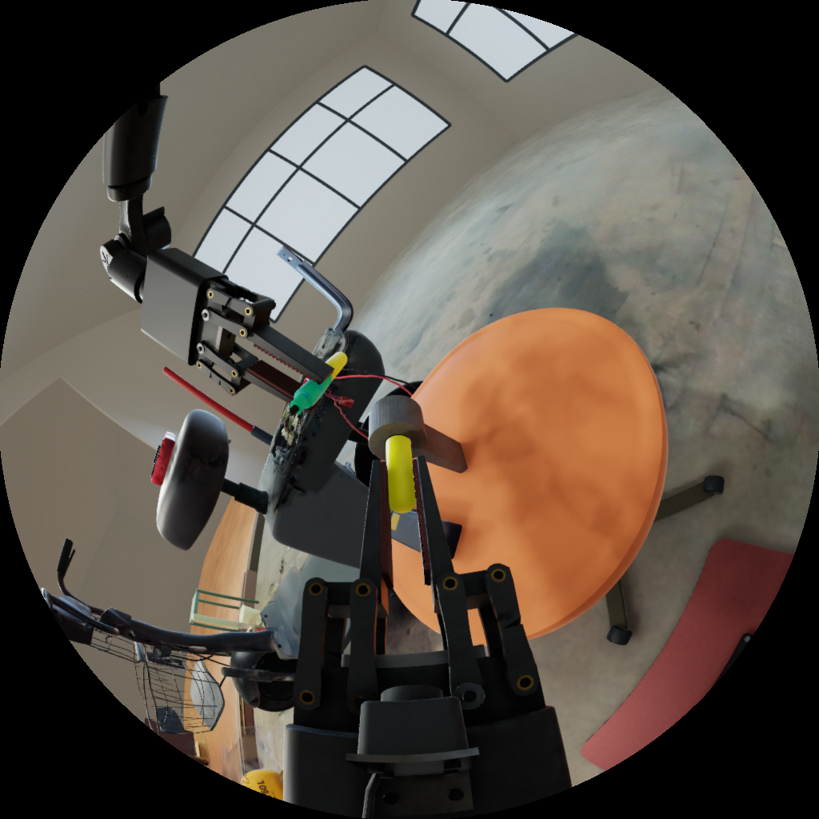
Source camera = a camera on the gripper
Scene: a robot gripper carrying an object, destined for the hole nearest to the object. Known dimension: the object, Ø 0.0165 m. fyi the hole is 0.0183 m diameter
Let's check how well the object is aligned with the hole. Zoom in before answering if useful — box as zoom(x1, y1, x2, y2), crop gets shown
zoom(340, 400, 480, 540)
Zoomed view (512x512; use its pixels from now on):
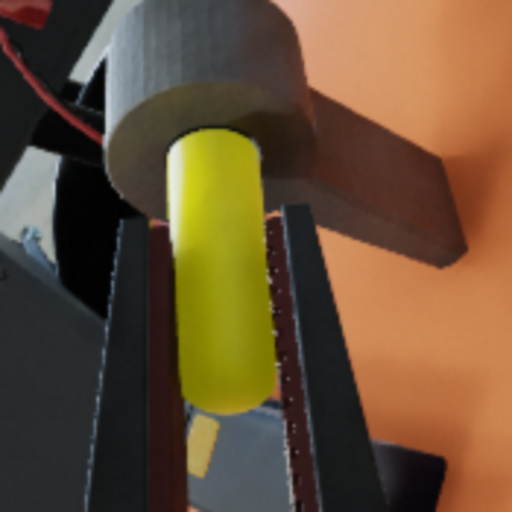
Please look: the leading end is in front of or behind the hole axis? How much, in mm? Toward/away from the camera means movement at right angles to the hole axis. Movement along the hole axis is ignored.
in front, 5 mm
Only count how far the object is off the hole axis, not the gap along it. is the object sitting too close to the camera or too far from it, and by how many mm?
too close to the camera, 5 mm
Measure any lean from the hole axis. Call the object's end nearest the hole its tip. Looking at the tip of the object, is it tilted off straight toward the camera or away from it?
Toward
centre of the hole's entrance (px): (212, 160)
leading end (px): (212, 157)
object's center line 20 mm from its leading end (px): (218, 248)
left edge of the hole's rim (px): (163, 163)
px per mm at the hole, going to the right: 5.3
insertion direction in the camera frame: [-0.08, -0.63, 0.77]
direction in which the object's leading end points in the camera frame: [-0.08, -0.70, 0.71]
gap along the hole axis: 4 mm
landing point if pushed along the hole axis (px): (211, 141)
